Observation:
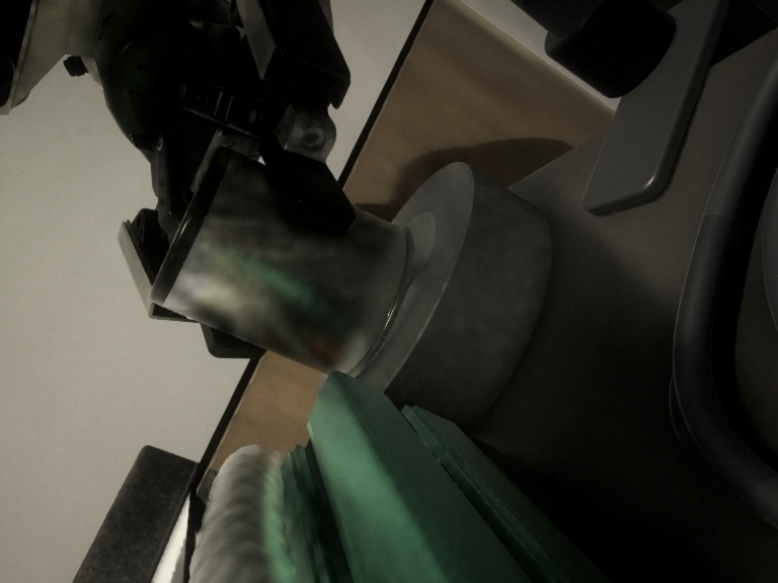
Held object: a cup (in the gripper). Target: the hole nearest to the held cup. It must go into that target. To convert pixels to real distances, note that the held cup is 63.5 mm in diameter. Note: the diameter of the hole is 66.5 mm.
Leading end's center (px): (368, 302)
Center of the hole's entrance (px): (385, 291)
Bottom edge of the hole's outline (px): (344, 370)
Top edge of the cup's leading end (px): (404, 224)
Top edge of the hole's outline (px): (426, 211)
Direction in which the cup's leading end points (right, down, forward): [0.85, 0.39, 0.36]
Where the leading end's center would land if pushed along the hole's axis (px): (376, 306)
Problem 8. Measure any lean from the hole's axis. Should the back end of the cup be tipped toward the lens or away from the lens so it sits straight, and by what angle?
Away from the lens, 5.5°
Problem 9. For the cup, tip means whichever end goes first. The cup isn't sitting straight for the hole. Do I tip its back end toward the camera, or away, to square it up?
Away
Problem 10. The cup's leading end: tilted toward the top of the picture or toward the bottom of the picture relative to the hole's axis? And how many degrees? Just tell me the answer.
Up, 2.6 degrees
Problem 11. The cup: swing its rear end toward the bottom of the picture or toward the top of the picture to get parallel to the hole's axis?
Up
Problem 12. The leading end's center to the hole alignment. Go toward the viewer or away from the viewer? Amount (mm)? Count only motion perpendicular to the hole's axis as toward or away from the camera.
Toward, 1.3 mm
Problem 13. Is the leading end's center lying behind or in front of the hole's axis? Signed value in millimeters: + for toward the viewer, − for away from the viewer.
-1.3
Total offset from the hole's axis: 6.9 mm
